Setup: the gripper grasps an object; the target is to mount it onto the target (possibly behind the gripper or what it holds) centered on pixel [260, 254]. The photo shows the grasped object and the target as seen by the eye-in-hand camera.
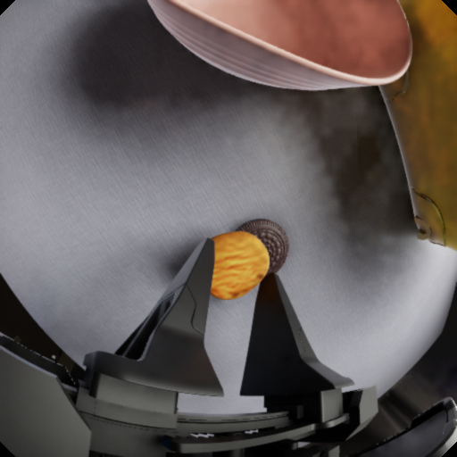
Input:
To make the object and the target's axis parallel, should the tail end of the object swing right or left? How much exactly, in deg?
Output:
3 degrees left

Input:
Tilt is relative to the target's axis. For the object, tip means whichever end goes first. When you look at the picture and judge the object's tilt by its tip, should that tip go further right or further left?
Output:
The tip should go further right.

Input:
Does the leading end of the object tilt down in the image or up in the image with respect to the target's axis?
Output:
up

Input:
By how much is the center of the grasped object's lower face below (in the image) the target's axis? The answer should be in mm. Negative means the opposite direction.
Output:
1.1

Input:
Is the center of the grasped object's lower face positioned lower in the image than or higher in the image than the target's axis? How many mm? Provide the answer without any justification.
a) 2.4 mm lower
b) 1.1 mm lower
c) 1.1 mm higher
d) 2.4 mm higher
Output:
b
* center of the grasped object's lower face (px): (231, 265)
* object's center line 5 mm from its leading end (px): (233, 269)
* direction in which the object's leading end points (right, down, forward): [-0.26, -0.36, 0.90]
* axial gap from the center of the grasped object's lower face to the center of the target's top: 10.2 mm
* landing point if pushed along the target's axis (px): (227, 258)
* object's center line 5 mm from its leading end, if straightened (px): (233, 268)
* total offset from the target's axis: 21.5 mm
